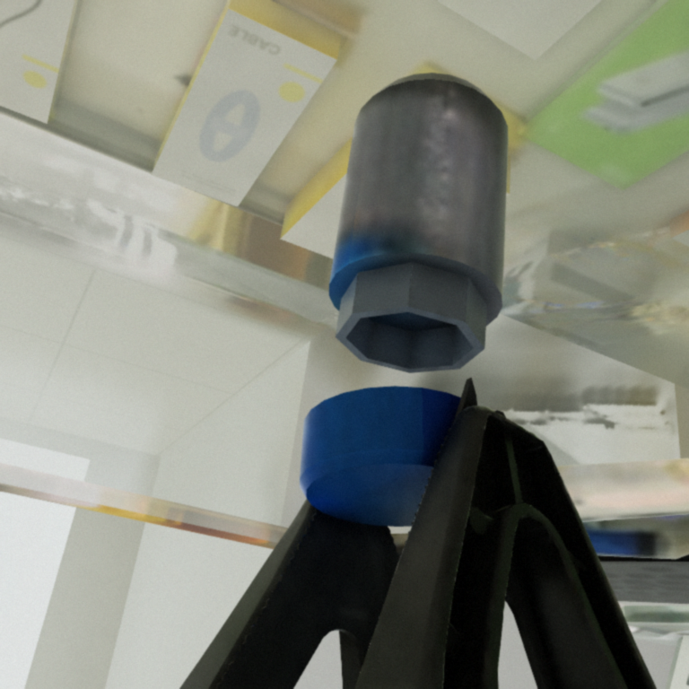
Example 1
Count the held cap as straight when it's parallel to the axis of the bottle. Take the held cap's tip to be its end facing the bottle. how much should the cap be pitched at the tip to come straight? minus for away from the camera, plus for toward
+6°
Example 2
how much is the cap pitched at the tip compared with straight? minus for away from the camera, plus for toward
-6°
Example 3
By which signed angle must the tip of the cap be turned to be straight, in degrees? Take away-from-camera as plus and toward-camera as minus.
-6°
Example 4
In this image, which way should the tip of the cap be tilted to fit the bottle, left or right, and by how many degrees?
Right, 5 degrees
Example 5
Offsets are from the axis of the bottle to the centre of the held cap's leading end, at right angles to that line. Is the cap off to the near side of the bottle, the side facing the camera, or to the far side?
far
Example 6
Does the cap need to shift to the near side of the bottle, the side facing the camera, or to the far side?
near
